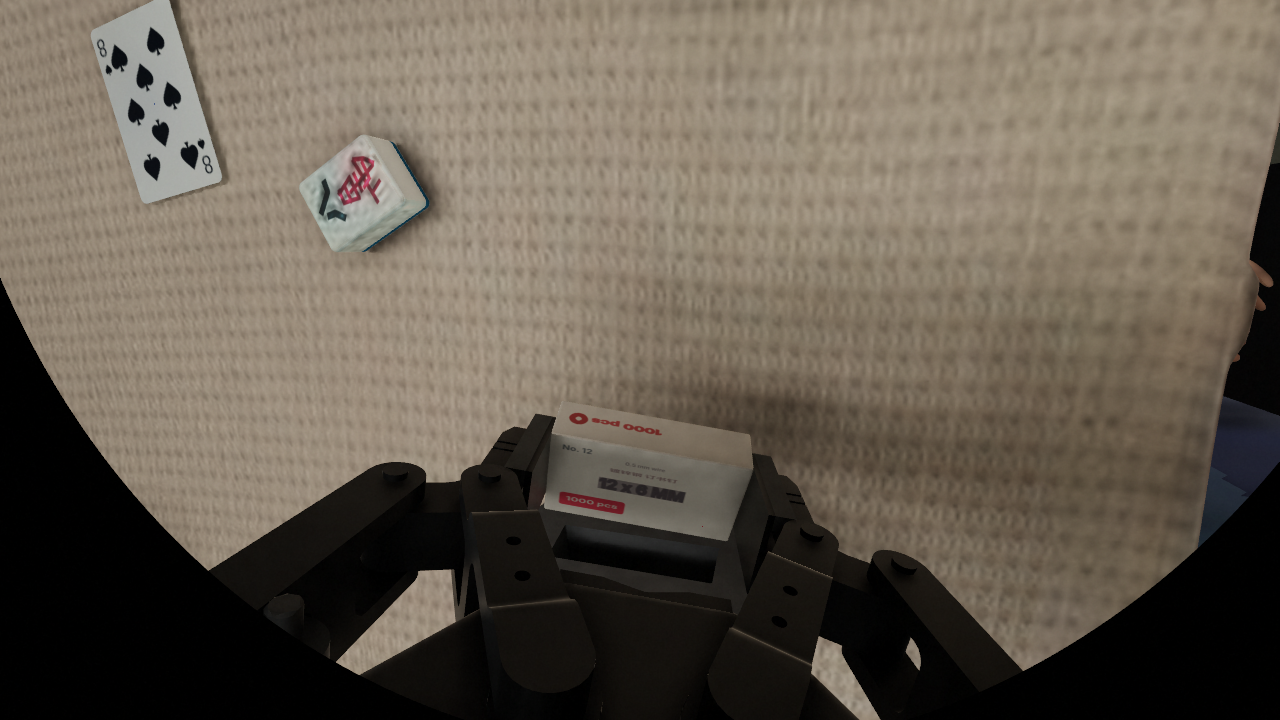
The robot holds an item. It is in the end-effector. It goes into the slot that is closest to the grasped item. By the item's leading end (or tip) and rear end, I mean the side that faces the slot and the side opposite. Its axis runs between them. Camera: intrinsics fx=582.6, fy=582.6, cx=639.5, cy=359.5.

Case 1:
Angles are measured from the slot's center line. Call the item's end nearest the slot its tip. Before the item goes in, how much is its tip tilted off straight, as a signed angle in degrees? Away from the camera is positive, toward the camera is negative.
+9.9°

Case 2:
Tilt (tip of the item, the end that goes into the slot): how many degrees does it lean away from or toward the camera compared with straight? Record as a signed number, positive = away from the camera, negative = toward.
9.9°

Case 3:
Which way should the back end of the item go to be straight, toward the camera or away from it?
Away from the camera, by 9.9°.

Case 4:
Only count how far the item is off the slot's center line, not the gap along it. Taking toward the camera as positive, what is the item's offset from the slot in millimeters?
10 mm

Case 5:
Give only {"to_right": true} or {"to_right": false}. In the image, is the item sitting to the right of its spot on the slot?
{"to_right": true}

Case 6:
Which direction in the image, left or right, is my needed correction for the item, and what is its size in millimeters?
Left, 2 mm

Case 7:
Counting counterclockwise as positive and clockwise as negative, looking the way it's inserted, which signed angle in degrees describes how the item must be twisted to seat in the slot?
-10.1°

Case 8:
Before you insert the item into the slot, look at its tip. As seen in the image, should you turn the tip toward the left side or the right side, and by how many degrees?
The right side, 10.9 degrees

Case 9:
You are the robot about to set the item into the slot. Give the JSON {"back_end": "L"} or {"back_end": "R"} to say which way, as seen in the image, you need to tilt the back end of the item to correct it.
{"back_end": "L"}

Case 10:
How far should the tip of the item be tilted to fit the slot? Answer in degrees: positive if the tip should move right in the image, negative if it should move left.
+10.9°
